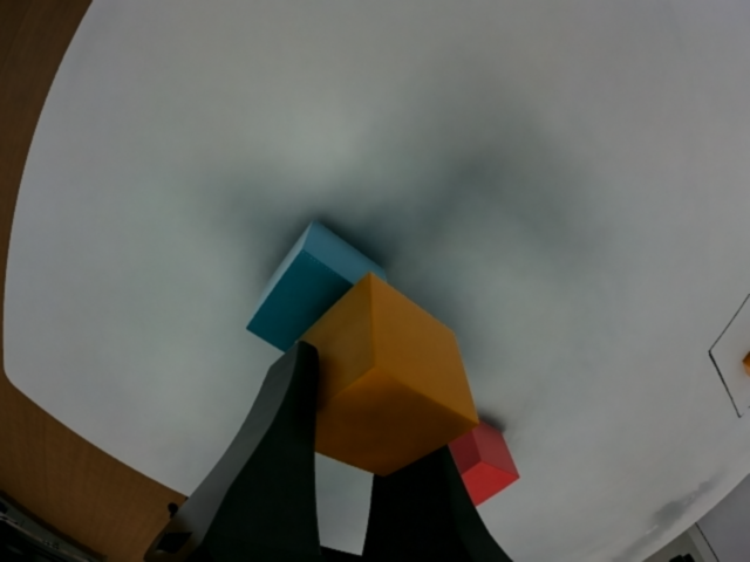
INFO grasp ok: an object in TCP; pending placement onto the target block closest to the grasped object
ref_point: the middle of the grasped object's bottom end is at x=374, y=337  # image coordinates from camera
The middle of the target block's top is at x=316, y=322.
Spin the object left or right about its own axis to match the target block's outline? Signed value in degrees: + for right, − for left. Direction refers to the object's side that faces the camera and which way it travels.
-3.0

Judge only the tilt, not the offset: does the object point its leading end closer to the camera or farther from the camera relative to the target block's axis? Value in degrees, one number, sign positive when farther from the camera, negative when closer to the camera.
-9.3

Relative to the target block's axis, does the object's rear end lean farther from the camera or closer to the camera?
farther

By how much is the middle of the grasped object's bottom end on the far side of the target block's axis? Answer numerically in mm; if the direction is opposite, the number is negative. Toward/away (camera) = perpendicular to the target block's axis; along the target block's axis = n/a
0.7

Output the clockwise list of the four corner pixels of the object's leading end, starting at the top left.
x=294, y=341, x=370, y=268, x=454, y=331, x=377, y=388

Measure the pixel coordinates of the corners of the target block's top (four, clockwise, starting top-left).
x=301, y=248, x=395, y=312, x=330, y=381, x=243, y=329

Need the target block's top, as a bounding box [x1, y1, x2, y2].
[243, 248, 395, 381]

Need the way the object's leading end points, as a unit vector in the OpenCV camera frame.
[-0.04, -0.56, 0.83]

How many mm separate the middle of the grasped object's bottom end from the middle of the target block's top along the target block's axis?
8.4 mm

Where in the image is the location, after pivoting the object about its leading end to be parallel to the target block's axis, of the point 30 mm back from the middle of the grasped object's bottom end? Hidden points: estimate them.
x=380, y=396
